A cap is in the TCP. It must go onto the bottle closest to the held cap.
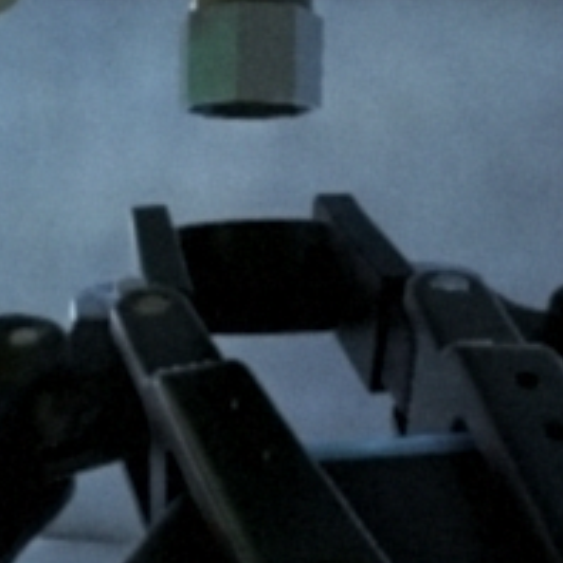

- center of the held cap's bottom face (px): [248, 226]
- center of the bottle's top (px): [247, 110]
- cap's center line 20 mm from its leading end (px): [254, 333]
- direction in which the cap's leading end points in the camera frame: [-0.03, -0.99, 0.13]
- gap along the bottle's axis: 21 mm
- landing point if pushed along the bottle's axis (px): [249, 117]
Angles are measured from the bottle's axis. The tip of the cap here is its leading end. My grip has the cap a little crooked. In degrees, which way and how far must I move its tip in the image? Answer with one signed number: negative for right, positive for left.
-4°
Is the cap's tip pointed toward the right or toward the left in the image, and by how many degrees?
Toward the left, 4°
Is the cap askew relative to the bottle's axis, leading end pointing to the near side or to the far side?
far side
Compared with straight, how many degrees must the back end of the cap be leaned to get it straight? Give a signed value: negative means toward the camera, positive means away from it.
+4°
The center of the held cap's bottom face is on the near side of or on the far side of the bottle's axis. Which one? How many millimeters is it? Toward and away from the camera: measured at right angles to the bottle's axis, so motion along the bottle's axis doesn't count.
Unclear from this view: somewhere between 5 mm to the near side and 10 mm to the far side. I'd look again from closer, or from another side.
